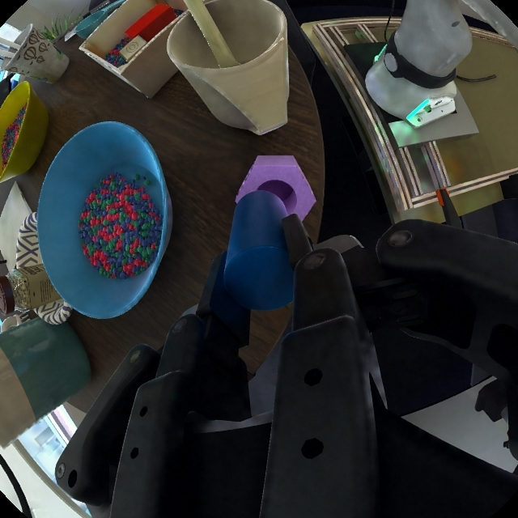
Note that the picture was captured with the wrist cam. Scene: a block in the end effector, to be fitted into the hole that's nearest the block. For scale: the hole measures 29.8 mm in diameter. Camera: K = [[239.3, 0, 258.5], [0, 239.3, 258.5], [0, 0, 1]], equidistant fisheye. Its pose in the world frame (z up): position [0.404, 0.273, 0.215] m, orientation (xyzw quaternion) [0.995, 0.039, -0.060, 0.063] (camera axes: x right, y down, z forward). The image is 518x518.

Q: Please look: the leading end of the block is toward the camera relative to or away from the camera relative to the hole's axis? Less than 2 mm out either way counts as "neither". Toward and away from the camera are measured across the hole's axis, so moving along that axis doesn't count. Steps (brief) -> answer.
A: Leading end at (260, 214), hole at (275, 200)
Gap along the axis ≈ 32.6 mm
Pushed straight in, it lands at (263, 195)
Its miss has a component of 3.6 px toward the camera
Scale that way ≈ 1.36 px/mm
Offset = 3.6 / 1.36 = 2.6 mm
Final answer: Toward
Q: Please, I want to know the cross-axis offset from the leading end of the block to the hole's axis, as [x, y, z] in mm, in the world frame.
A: [8.1, -2.6, -2.0]
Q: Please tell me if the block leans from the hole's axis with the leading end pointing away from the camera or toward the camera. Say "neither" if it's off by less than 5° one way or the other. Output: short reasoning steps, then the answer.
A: Leading end at (260, 214)
50 mm back along its center line: (264, 266)
If it were straight, that would be at (251, 268)
The difference has a component of 2.5 px toward the camera
At about 2.1 px/mm, that's 2.5 / 2.1 = 1.2 mm
Its back end leans asin(1.2 / 50) = 1° that way, so its leading end points away from the camera
Final answer: neither
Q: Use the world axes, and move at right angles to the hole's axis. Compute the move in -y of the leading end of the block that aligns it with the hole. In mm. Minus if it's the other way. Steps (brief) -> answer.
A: Move right ≈ 8.3 mm, along [1.00, -0.02, -0.09]
Move away from the camera ≈ 2.7 mm, along [-0.06, -0.89, -0.45]
y: 8.3 × -0.02 + 2.7 × -0.89 = -2.6 mm
Final answer: 2.6
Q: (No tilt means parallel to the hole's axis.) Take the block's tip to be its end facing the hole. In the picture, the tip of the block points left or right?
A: left
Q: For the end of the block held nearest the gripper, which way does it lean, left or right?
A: right
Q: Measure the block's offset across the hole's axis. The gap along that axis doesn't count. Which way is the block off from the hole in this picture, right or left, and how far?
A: Left, 8.3 mm
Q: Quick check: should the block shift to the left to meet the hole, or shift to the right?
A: It should shift to the right.
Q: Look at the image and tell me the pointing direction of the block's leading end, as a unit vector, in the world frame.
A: [-0.17, 0.43, -0.88]
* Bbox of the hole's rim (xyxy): [253, 179, 296, 220]
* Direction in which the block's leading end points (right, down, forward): [-0.02, -0.55, 0.83]
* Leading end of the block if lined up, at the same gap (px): (274, 220)
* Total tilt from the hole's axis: 6°
